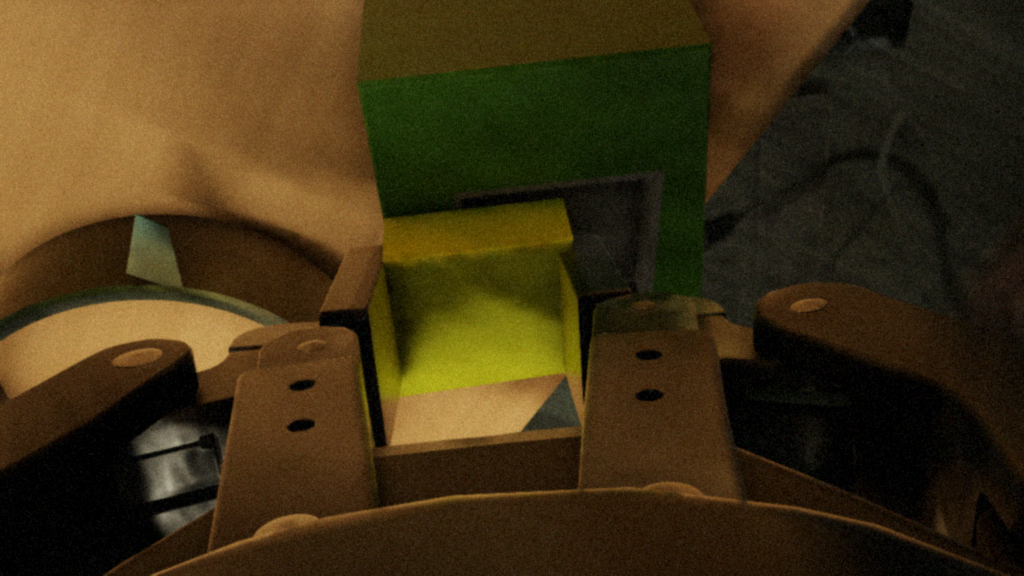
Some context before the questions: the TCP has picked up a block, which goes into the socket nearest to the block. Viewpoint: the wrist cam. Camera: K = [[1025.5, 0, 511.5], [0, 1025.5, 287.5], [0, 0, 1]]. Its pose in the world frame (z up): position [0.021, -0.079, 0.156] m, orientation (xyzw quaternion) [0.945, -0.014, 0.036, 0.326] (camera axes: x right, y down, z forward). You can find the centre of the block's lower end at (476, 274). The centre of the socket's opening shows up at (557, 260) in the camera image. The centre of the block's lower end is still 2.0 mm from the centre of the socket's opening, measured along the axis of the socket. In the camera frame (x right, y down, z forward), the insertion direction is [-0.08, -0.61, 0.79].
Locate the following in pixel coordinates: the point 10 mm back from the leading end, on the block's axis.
(478, 307)
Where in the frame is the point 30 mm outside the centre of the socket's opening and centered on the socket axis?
(579, 379)
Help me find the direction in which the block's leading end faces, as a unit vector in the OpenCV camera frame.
[-0.08, -0.54, 0.84]
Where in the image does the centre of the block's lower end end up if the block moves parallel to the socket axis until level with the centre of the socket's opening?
(475, 267)
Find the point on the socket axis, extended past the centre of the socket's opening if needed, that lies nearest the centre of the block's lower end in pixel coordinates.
(558, 267)
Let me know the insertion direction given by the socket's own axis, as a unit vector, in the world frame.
[0.00, 0.00, -1.00]
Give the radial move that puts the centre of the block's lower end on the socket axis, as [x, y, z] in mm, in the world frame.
[14.1, 0.7, 0.0]
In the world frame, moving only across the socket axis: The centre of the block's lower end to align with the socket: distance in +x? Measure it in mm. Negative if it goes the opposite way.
+14.1
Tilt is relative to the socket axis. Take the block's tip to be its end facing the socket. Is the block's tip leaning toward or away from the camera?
It's leaning away from the camera.
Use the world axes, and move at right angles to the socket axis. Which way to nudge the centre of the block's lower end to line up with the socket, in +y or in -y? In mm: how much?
+y, 0.7 mm
